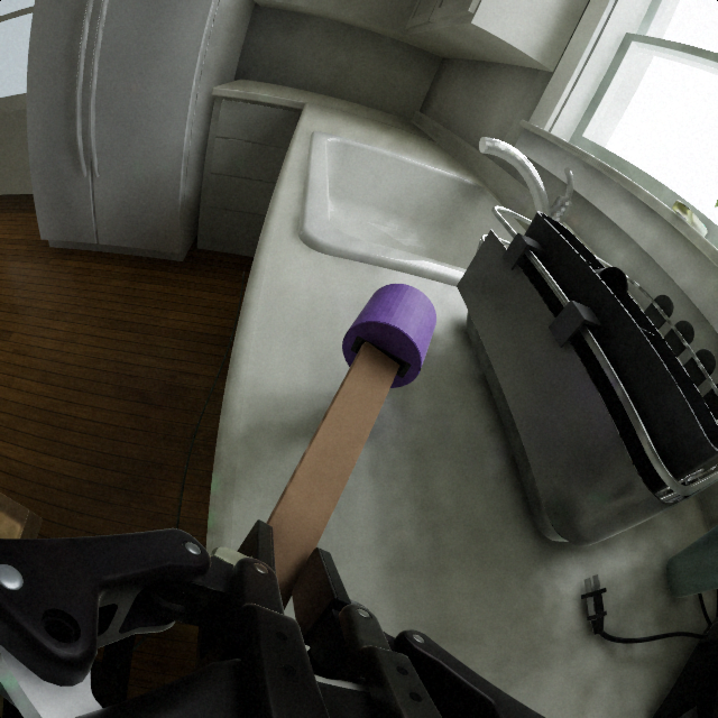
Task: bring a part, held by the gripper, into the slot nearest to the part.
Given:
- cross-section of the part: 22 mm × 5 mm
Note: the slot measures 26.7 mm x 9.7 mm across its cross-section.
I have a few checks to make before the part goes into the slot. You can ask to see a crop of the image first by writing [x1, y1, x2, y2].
[260, 340, 470, 550]
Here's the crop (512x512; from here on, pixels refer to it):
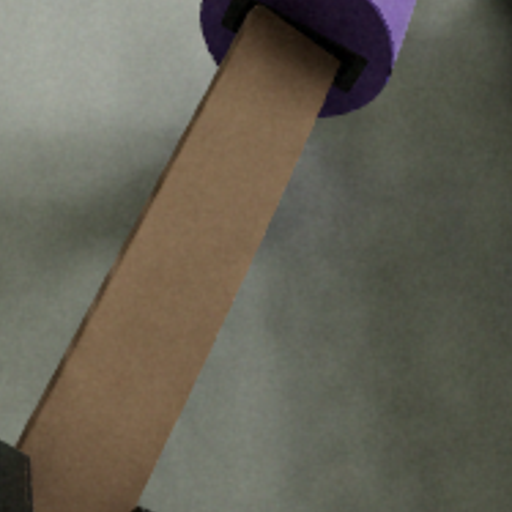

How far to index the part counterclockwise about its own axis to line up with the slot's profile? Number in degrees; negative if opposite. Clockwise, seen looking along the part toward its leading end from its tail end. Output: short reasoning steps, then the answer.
Across its leading end, its midline runs from (253, 7) to (335, 66)
Matched to the slot, that would run from (249, 13) to (341, 60)
So it's rolled about 14° clockwise
So: 14

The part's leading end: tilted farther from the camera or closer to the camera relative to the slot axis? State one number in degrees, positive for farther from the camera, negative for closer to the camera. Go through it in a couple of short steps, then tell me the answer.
If it were straight, the part would be seen about 42° from end-on
It's seen about 54° from end-on
Its tail end leans 54 - 42 = 12° farther from the camera, so its leading end points closer to the camera
So: -12

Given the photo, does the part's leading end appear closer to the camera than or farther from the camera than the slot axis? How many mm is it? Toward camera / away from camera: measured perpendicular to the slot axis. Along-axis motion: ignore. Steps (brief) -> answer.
Leading end at (295, 37), slot at (293, 42)
Gap along the axis ≈ 1.4 mm
Pushed straight in, it lands at (297, 33)
Its miss has a component of 9.8 px closer to the camera
Scale that way ≈ 3.48 px/mm
Offset = 9.8 / 3.48 = 2.8 mm
So: Closer, 2.8 mm
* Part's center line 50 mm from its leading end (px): (196, 238)
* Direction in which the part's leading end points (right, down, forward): [0.39, -0.74, 0.55]
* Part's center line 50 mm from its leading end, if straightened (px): (205, 210)
